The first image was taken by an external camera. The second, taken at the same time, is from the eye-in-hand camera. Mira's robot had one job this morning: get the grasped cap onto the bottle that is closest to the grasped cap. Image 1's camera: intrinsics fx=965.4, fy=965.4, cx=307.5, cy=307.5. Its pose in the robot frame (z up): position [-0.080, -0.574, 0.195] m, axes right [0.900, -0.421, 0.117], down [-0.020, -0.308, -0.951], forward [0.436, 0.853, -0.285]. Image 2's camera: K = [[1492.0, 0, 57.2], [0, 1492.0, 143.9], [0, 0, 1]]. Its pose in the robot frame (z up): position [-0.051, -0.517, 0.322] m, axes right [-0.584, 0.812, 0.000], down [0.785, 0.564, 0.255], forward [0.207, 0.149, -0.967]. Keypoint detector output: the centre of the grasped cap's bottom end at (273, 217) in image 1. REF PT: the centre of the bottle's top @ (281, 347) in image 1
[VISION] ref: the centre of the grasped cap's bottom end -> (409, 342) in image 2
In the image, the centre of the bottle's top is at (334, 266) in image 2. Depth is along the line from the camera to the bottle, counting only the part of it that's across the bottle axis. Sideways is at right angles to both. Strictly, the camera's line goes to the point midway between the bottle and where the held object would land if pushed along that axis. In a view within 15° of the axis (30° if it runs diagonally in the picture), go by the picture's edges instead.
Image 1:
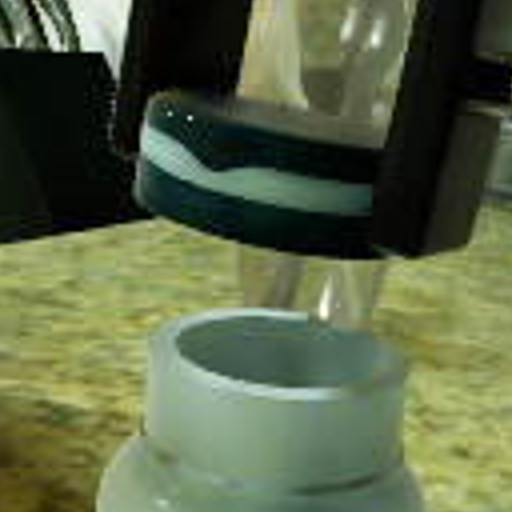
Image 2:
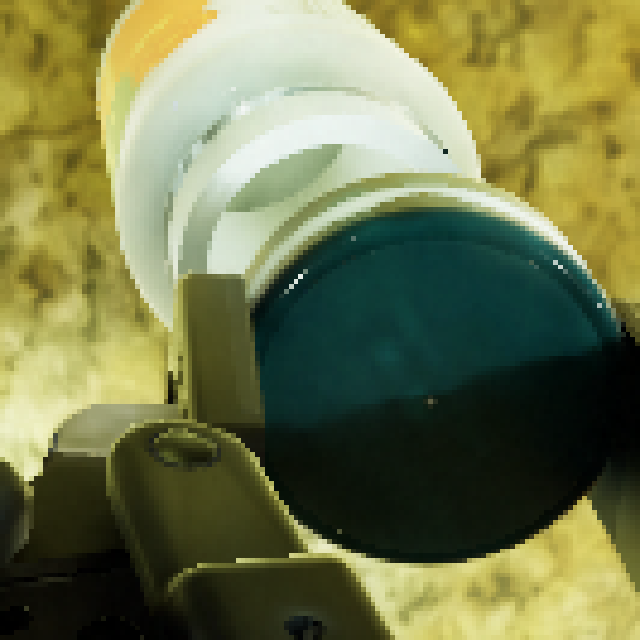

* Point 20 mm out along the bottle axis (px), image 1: (297, 213)
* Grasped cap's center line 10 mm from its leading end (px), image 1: (286, 149)
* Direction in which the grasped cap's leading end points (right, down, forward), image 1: [-0.20, 0.94, 0.29]
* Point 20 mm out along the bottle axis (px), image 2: (366, 327)
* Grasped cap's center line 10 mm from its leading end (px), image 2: (423, 382)
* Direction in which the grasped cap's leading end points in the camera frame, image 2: [0.08, -0.29, 0.95]
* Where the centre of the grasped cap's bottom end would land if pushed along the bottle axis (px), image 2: (376, 286)
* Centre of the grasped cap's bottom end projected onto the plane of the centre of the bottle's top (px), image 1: (260, 334)

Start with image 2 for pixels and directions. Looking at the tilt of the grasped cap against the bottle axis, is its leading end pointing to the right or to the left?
Right

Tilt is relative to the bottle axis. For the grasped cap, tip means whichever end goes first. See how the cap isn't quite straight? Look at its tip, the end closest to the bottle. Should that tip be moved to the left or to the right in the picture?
Left

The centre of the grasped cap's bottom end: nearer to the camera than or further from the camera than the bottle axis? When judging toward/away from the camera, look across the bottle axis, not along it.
Further

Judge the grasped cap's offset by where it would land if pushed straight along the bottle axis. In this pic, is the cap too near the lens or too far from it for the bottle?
Too far

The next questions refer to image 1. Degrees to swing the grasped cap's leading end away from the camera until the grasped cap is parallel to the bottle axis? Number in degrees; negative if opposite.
-0.5

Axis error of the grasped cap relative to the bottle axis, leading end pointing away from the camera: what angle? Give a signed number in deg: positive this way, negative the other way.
+0.5

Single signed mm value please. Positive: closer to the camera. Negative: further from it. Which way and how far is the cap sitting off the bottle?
-5

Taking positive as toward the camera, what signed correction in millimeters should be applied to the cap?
+5 mm

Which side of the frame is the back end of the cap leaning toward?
Right

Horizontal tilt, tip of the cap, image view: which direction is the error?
Left
